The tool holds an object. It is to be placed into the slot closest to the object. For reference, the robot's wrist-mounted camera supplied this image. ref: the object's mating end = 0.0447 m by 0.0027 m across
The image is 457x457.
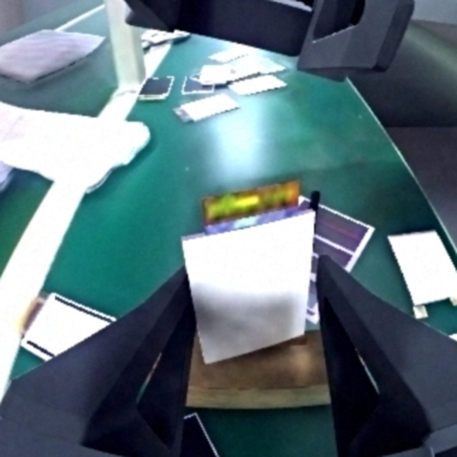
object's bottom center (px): (255, 348)
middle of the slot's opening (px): (257, 343)
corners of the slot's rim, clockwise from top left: (207, 339), (307, 337), (308, 344), (206, 346)
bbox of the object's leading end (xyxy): [203, 330, 303, 364]
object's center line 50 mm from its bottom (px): (253, 258)
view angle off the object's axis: 37°
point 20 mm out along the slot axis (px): (258, 325)
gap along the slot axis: 8.2 mm
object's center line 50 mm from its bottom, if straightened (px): (255, 289)
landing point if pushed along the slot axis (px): (255, 354)

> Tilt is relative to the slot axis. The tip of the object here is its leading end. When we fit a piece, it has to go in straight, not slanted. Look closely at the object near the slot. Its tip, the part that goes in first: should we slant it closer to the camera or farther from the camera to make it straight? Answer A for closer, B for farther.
B

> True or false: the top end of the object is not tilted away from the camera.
False

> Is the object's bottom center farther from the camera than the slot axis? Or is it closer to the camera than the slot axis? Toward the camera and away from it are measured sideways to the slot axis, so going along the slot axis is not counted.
closer

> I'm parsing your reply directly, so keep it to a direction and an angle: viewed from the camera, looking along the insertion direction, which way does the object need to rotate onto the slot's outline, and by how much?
clockwise 20°

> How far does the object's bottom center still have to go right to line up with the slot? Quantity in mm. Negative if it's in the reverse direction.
0.9

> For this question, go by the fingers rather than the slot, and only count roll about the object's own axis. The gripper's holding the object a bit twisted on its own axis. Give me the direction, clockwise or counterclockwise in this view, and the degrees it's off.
Counterclockwise, 21°

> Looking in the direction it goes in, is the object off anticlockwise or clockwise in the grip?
anticlockwise
